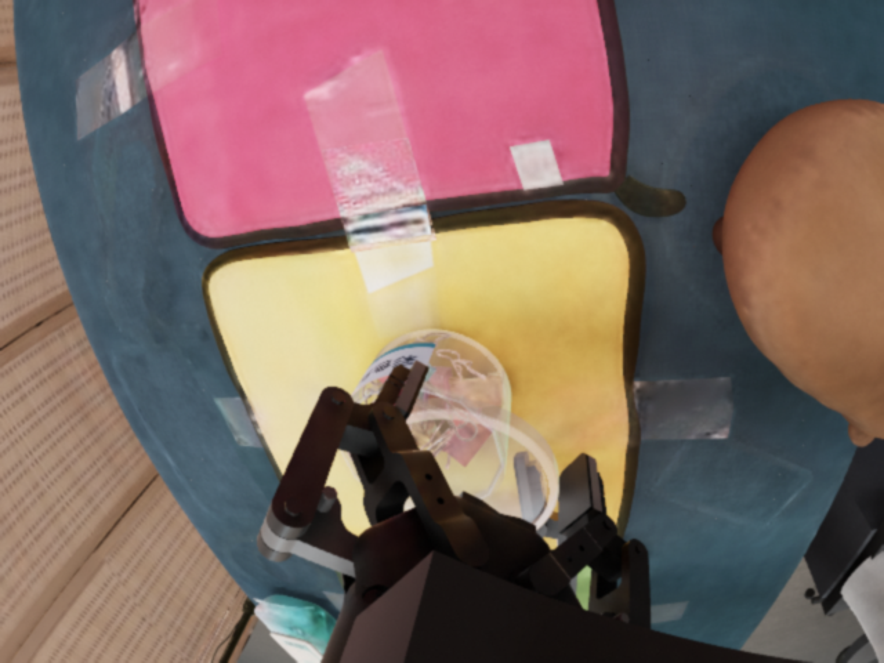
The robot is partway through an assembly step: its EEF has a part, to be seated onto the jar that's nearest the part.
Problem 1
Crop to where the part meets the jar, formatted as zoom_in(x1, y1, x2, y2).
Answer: zoom_in(170, 173, 660, 663)
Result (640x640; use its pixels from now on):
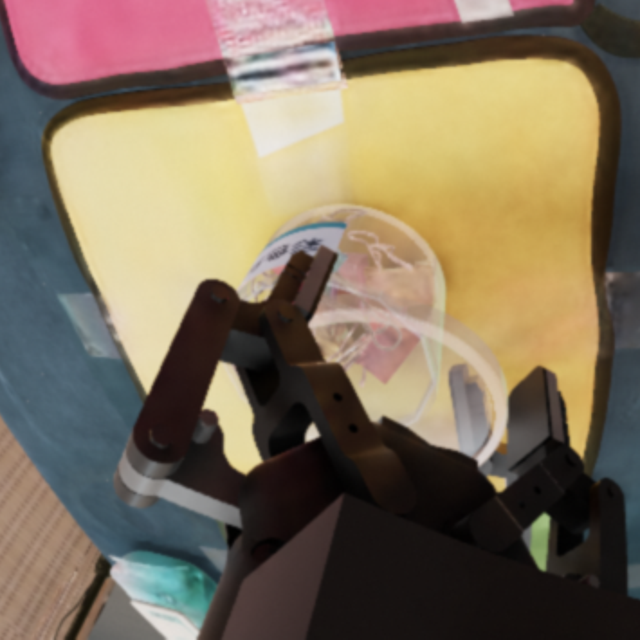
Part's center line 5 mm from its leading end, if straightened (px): [375, 407]
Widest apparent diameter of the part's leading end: 256 px
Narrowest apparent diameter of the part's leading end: 178 px
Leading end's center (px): [377, 397]
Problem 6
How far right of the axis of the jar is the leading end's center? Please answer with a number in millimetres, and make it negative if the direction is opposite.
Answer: 23
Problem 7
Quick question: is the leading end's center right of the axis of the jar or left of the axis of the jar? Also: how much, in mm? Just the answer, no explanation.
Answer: Right, 23 mm
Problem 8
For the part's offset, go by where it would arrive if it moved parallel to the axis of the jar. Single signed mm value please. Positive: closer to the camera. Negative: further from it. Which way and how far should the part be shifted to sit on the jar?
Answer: -6
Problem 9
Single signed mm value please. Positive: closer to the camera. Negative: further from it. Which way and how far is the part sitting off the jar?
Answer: 6
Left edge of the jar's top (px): [220, 341]
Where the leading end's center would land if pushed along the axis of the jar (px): [382, 376]
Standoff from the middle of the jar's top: 13 mm
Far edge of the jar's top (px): [308, 438]
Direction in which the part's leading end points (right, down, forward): [0.18, -0.44, 0.88]
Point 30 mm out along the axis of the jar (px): [306, 424]
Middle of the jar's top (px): [323, 372]
